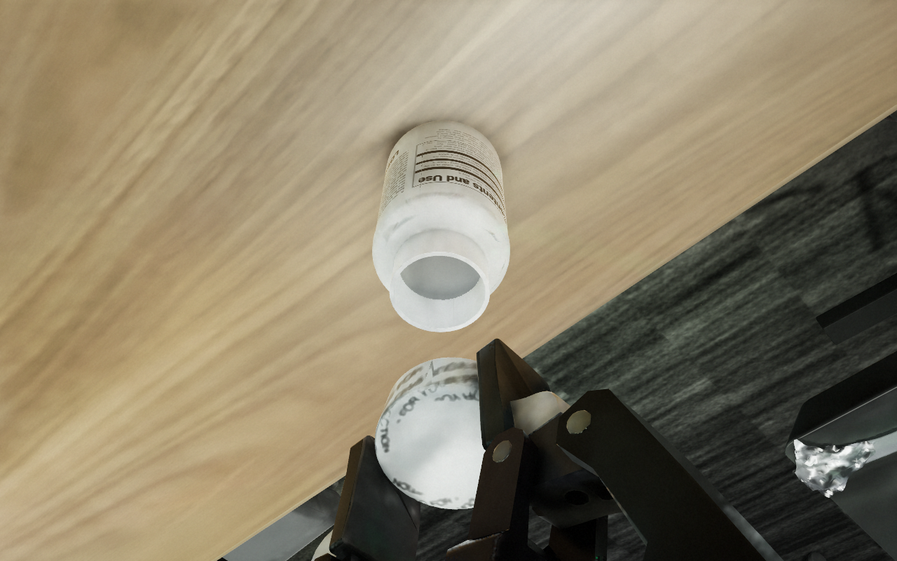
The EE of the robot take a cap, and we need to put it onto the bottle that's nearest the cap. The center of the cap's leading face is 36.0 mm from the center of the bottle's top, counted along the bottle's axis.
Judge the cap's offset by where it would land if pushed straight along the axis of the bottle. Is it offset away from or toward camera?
Away
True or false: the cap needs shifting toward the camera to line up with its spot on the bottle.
True
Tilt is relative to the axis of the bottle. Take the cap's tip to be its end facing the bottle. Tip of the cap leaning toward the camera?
No
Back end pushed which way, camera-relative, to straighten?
Away from the camera.
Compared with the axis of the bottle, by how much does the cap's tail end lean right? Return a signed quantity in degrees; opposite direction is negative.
-6
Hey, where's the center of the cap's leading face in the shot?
[456, 415]
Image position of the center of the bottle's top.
[439, 294]
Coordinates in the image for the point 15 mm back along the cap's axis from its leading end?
[450, 448]
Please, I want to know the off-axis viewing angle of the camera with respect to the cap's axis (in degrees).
35°
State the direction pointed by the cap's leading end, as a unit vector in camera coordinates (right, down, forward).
[0.11, -0.40, 0.91]
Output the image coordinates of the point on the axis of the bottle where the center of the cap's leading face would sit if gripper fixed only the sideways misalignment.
[437, 375]
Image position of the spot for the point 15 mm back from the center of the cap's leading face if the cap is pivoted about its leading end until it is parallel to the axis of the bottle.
[456, 457]
